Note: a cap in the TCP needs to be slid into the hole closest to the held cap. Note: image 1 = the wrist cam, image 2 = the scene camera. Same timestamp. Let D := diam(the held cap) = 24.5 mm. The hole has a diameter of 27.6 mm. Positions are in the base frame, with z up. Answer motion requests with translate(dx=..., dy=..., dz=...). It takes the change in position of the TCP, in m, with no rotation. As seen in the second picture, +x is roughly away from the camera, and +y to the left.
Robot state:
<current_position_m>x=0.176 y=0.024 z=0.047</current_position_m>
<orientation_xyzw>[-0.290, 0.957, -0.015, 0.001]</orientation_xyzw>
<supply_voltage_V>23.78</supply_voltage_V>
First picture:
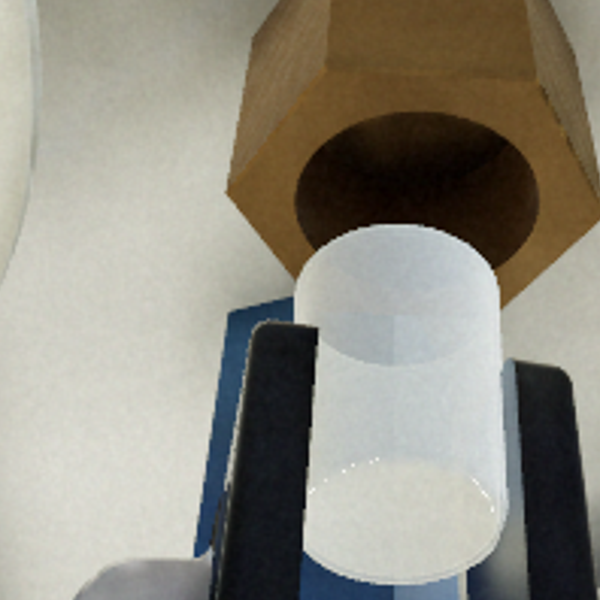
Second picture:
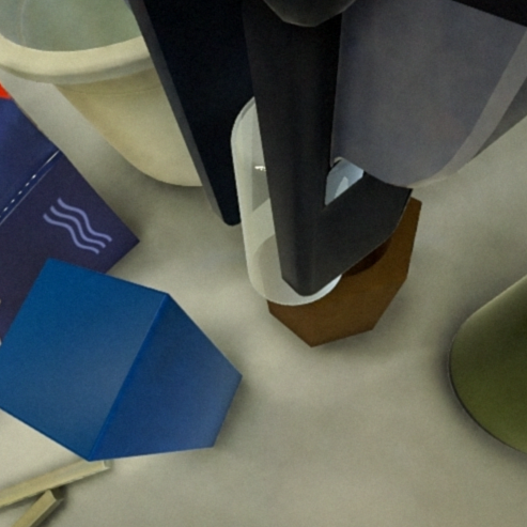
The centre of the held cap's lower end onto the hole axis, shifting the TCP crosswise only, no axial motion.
translate(dx=0.008, dy=-0.012, dz=0.000)

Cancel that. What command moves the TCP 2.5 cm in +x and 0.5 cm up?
translate(dx=0.025, dy=0.000, dz=0.005)
